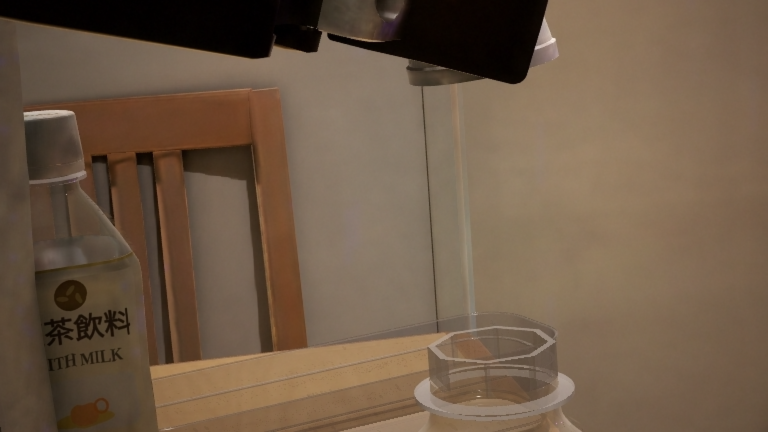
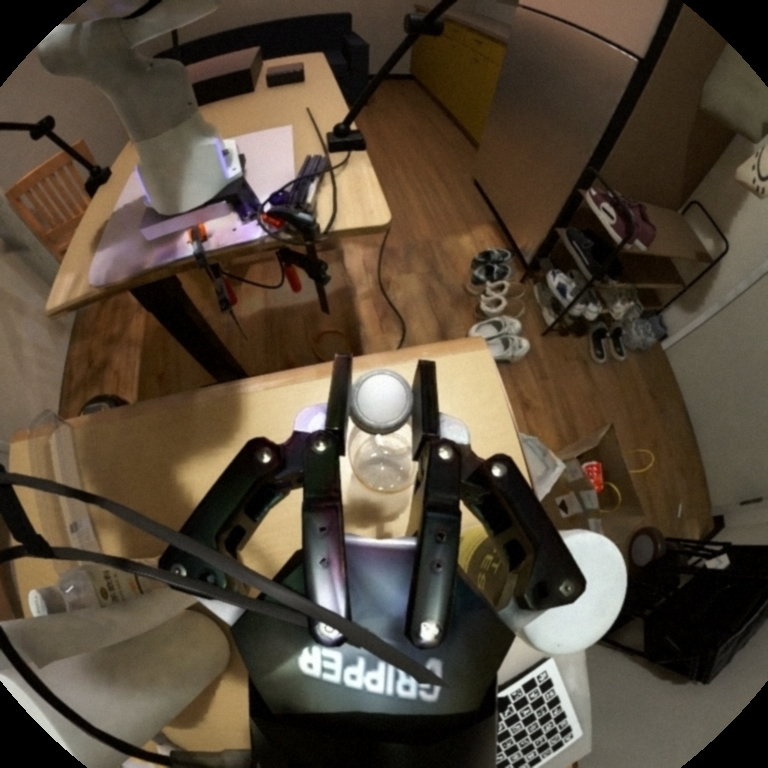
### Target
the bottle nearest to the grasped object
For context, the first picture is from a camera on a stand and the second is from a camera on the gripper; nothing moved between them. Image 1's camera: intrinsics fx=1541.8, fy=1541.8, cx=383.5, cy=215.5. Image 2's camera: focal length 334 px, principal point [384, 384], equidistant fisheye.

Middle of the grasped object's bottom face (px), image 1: [483, 70]
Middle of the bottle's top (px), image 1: [491, 343]
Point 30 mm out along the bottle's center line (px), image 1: [482, 192]
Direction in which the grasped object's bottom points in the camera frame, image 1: [0.22, 0.95, 0.21]
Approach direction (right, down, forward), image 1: [0.07, 0.98, 0.20]
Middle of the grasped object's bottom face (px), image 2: [380, 402]
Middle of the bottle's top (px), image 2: [396, 432]
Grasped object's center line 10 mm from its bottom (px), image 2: [381, 399]
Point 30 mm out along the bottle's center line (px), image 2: [401, 419]
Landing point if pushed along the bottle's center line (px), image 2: [377, 429]
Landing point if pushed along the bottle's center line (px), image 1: [498, 326]
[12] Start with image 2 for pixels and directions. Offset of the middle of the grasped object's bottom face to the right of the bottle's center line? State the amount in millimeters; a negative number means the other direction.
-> -11.4
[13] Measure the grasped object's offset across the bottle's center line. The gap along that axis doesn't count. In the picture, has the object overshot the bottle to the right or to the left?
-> It has overshot to the left.
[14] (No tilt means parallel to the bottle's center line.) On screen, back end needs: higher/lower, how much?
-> Higher, 8°
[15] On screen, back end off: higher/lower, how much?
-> Lower, 8°
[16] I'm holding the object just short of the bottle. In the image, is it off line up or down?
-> up
